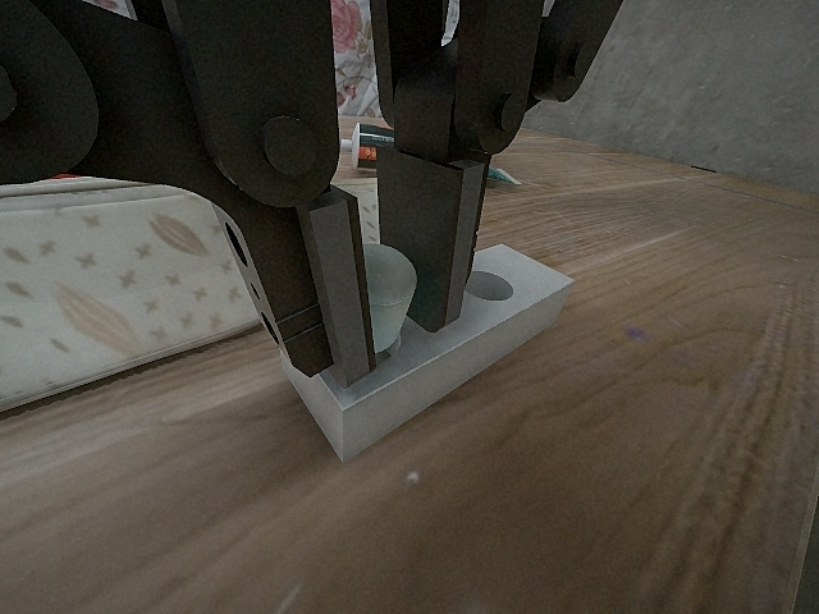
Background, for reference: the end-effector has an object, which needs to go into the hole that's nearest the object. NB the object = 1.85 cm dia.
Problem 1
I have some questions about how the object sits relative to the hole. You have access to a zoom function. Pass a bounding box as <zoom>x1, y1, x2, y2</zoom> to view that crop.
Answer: <zoom>250, 200, 450, 400</zoom>
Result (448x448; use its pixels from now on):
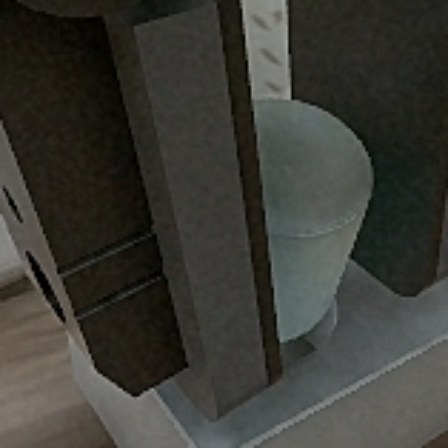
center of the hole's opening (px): [254, 305]
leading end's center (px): [257, 269]
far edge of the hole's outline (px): [256, 254]
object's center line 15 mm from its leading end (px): [280, 191]
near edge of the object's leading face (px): [249, 344]
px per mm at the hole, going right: 8.5
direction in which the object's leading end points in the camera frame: [-0.26, 0.53, 0.81]
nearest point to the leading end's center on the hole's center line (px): [256, 269]
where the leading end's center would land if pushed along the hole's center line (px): [255, 305]
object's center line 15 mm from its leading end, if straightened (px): [262, 154]
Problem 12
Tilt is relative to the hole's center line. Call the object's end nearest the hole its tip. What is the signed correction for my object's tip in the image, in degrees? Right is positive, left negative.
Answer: 7°
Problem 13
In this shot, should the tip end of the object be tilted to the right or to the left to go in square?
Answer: It should be tilted to the right.
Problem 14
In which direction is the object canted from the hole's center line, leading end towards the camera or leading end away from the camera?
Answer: away
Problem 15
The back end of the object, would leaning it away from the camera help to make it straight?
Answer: Yes
